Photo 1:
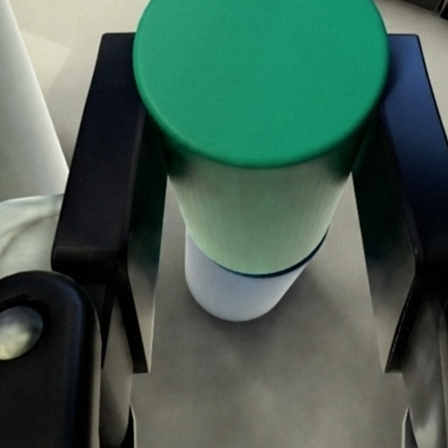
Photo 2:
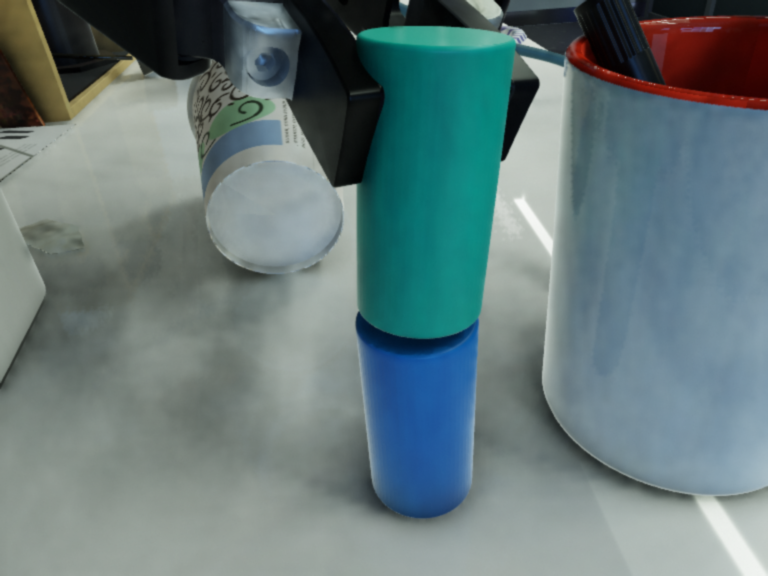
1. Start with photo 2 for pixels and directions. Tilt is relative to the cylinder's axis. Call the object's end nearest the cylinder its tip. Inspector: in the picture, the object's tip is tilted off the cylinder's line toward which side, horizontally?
Left
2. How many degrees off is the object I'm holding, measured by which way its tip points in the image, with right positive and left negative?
-4°
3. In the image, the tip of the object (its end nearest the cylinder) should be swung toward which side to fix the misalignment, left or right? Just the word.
right
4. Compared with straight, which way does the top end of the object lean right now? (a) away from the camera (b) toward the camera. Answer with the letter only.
a
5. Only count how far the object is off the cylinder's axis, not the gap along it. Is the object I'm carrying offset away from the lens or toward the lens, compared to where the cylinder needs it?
It's offset away from the lens.
